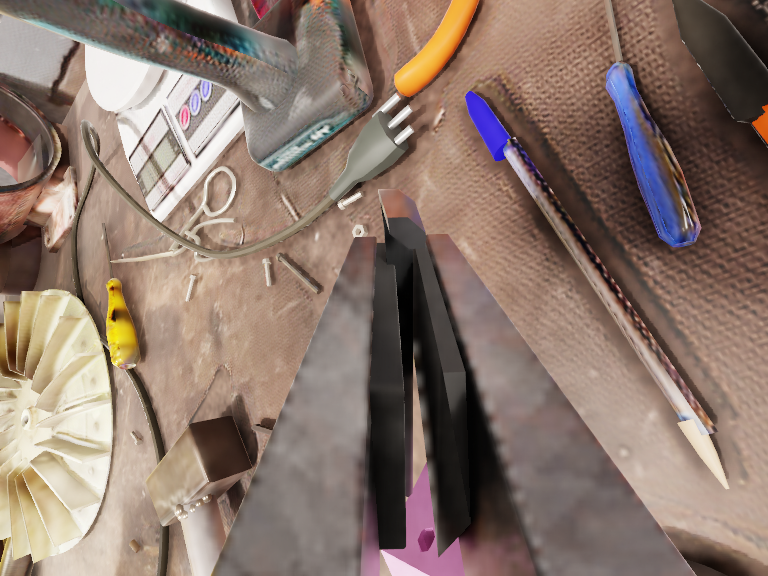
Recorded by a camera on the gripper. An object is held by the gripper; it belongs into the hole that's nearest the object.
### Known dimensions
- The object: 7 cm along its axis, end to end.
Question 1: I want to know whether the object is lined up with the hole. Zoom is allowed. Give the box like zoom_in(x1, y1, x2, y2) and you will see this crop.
zoom_in(290, 386, 480, 576)
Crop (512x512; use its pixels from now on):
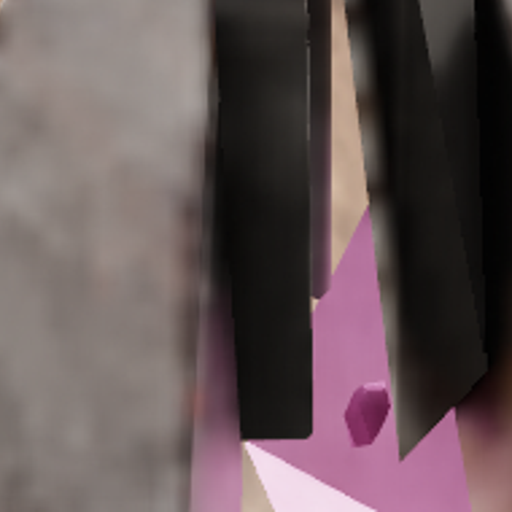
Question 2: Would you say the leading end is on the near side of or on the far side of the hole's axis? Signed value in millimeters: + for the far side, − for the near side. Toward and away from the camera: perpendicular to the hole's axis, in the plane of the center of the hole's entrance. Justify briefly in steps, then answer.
Leading end at x=323, y=291, hole at x=366, y=412
Gap along the axis ≈ 17.6 mm
Pushed straight in, it lands at x=361, y=406
Its miss has a component of 7.8 px to the far side
Scale that way ≈ 11.44 px/mm
Offset = 7.8 / 11.44 = 0.7 mm
Answer: +0.7
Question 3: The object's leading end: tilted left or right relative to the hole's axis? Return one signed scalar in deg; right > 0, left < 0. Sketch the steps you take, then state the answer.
Leading end at x=323, y=291
20 mm back along its center line: x=314, y=122
If it were straight, that would be at x=269, y=130
The difference has a component of 45.5 px right
At about 13.51 px/mm, that's 45.5 / 13.51 = 3.4 mm
Its back end leans asin(3.4 / 20) = 10° that way, so its leading end points left
Answer: -10
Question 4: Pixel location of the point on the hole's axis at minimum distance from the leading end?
x=327, y=297
